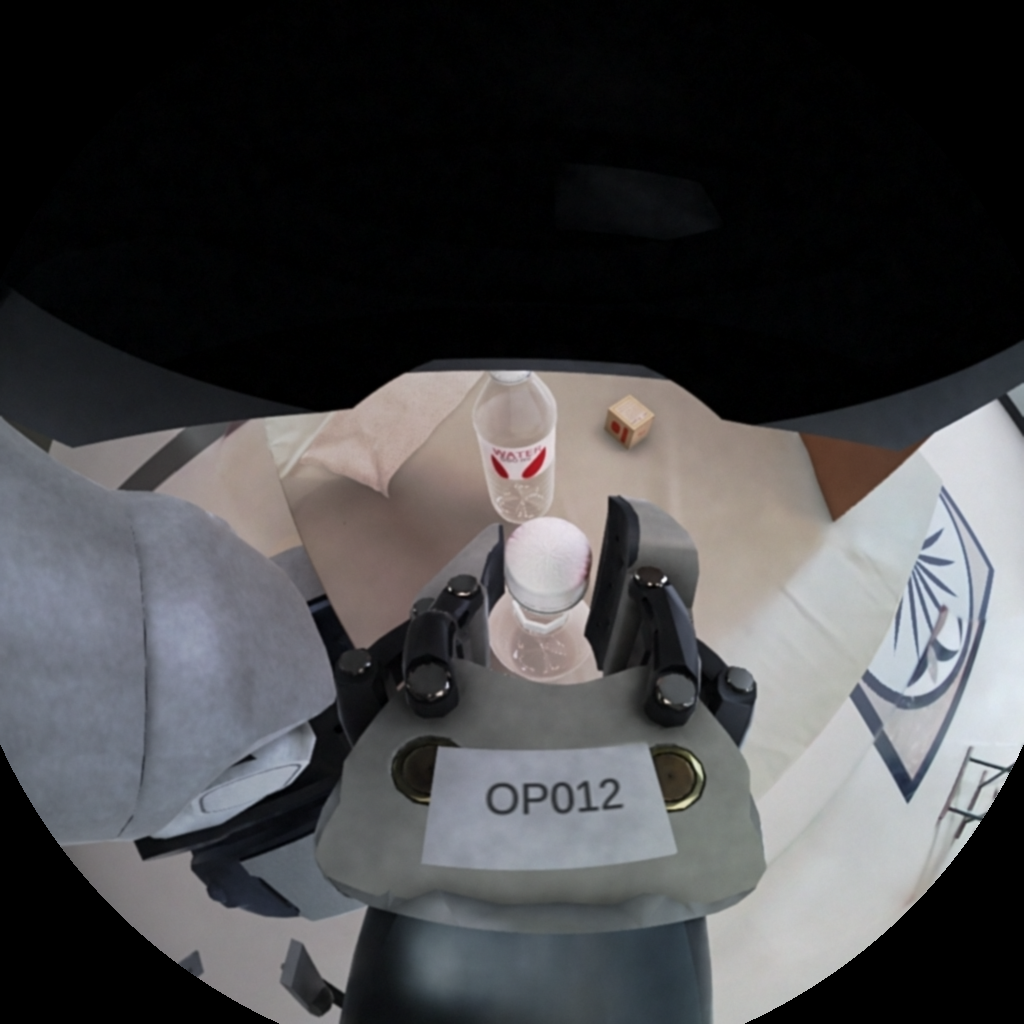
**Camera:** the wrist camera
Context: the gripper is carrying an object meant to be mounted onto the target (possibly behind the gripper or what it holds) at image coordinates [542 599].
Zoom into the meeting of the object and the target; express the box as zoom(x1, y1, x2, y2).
zoom(480, 510, 650, 680)
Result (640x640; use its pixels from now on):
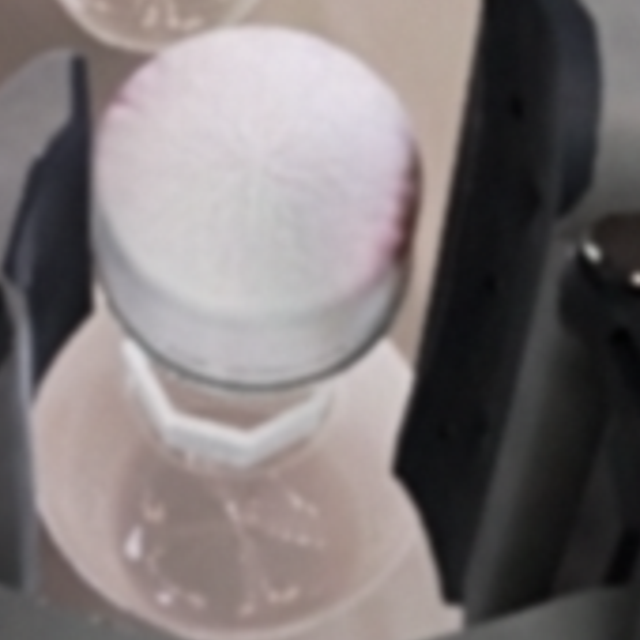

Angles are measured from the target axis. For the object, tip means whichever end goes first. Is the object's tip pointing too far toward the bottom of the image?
Yes

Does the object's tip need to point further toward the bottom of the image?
No

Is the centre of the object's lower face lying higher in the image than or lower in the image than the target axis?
higher

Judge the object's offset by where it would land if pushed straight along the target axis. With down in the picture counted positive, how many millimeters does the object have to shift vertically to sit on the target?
2.8 mm

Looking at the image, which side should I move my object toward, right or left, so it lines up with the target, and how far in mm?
Left, 1.1 mm

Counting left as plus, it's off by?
-1.1 mm

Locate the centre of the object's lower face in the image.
[254, 245]

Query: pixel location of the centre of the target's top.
[236, 335]

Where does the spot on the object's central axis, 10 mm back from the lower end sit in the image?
[258, 205]

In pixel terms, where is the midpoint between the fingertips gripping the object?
[261, 111]

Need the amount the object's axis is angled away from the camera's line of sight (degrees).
24

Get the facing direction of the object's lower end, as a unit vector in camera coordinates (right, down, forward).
[0.04, 0.54, 0.84]

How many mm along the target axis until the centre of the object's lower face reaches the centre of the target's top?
Unclear when looking along the axis: probably 21 to 40 mm. A side view would help.

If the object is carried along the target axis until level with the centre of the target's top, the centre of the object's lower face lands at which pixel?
[245, 313]

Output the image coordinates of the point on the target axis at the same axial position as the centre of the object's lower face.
[244, 271]

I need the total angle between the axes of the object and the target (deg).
6
